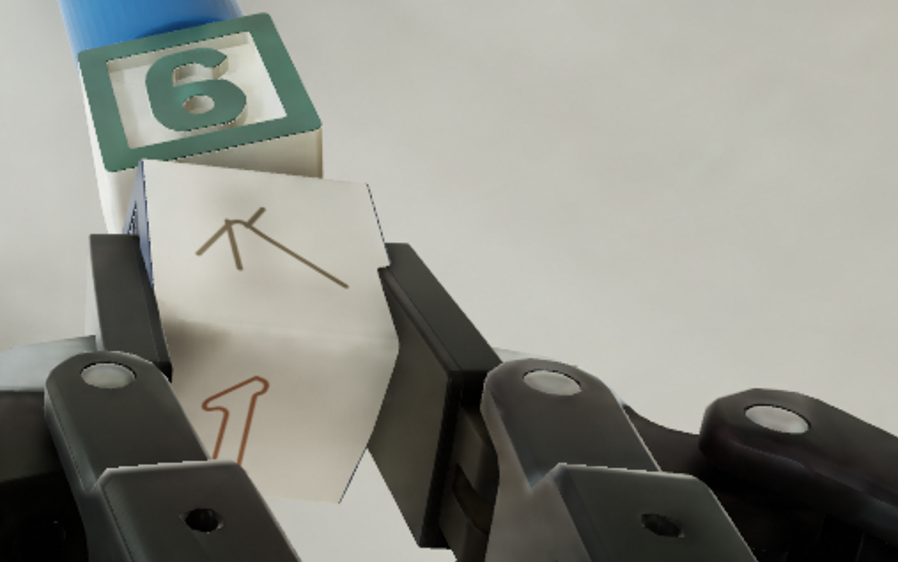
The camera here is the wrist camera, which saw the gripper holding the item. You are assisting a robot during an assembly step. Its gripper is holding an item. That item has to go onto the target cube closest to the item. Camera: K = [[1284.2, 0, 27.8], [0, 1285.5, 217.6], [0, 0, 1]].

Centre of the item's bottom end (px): [227, 251]
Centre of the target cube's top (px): [222, 234]
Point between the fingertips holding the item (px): [238, 311]
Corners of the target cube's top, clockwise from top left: [104, 173], [325, 127], [329, 289], [131, 329]
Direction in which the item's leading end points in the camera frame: [0.00, -0.65, 0.76]
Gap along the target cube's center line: 0.0036 m
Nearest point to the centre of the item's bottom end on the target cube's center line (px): [228, 251]
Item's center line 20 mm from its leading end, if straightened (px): [264, 357]
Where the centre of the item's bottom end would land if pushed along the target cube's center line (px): [221, 234]
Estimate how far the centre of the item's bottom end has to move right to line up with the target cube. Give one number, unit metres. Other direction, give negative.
0.0002
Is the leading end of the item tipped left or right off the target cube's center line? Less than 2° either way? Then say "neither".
Right
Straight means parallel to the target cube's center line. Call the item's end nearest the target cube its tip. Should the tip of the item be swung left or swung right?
It should be swung left.
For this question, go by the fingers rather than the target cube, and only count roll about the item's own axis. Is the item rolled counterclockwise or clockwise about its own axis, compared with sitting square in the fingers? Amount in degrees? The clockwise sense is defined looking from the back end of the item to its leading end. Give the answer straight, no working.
6.4° clockwise
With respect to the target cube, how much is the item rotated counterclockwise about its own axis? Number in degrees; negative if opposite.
-17.7
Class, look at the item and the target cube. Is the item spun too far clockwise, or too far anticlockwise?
clockwise
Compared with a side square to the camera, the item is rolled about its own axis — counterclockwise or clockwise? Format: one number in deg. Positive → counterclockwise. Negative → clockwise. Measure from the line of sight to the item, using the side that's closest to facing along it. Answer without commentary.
-21.2
